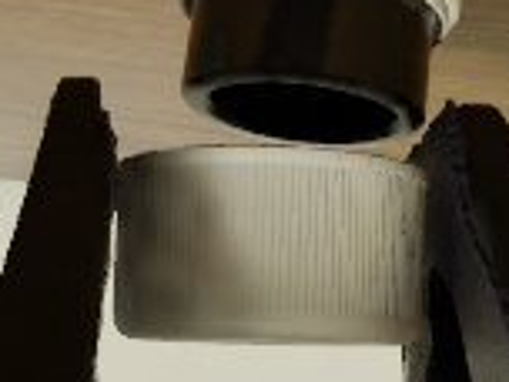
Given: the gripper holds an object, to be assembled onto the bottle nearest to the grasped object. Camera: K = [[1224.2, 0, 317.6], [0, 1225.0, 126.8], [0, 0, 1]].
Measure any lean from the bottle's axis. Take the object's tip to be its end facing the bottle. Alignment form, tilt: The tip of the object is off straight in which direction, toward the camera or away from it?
The tip is off straight by 5° toward the camera.
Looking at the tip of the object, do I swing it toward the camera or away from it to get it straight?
Away
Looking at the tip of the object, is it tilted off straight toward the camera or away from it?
Toward
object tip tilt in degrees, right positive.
-5
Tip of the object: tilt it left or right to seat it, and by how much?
Right by 5°
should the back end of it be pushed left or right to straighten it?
left
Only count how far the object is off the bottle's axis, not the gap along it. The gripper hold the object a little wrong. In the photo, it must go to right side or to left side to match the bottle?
Right side
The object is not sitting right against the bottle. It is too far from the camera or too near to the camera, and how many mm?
Too near to the camera, by 2 mm.
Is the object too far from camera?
No
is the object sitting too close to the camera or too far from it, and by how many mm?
too close to the camera, 2 mm
